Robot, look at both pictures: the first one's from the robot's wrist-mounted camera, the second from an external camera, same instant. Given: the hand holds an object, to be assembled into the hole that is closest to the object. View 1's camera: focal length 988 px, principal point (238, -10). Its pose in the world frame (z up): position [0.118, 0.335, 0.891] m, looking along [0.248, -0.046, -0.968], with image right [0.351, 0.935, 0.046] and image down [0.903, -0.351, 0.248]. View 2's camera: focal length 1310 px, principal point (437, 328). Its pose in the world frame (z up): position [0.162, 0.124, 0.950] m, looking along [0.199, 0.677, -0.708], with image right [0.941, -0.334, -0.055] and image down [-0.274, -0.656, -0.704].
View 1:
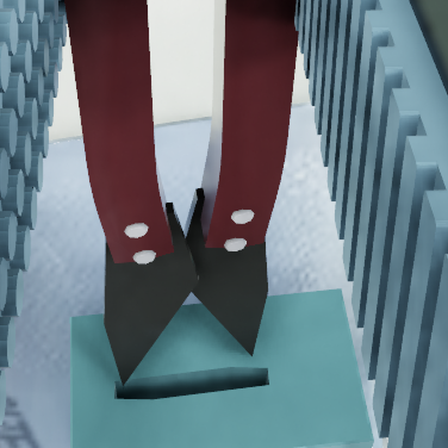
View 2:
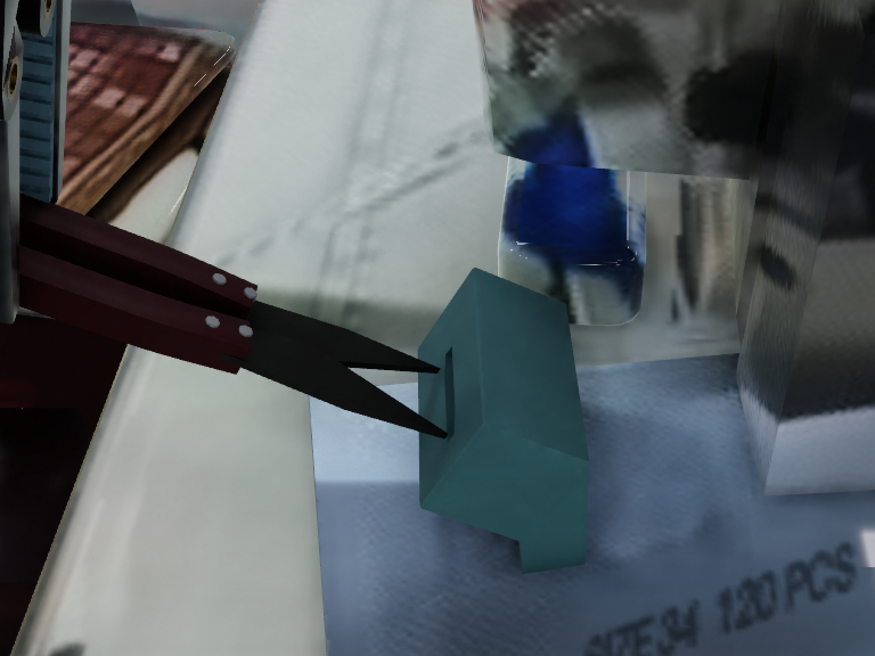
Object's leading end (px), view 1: (187, 366)
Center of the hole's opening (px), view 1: (191, 383)
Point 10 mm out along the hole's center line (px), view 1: (191, 356)
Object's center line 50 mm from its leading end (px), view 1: (185, 199)
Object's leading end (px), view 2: (442, 402)
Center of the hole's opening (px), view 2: (449, 392)
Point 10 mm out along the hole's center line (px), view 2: (406, 377)
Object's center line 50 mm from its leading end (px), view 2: (215, 321)
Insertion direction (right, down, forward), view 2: [0.89, 0.34, 0.32]
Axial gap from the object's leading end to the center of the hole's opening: 0 mm
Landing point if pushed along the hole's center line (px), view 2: (443, 402)
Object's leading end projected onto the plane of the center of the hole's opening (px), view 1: (187, 367)
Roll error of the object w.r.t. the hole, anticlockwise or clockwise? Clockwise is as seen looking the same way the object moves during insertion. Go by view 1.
Anticlockwise
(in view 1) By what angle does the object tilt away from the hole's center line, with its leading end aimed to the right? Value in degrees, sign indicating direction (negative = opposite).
-0.3
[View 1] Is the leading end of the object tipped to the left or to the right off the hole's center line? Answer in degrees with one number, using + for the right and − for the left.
-0.3
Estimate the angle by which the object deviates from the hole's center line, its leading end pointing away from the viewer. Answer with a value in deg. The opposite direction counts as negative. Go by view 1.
-0.5
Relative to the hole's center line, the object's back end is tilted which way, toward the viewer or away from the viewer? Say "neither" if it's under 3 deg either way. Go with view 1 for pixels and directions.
neither
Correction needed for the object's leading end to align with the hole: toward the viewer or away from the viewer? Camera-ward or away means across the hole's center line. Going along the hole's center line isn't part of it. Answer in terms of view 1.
Toward
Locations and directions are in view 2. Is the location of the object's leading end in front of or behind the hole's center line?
Behind
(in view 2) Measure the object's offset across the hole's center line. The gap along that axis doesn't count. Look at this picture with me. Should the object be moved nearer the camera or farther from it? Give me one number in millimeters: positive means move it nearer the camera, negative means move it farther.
+1 mm
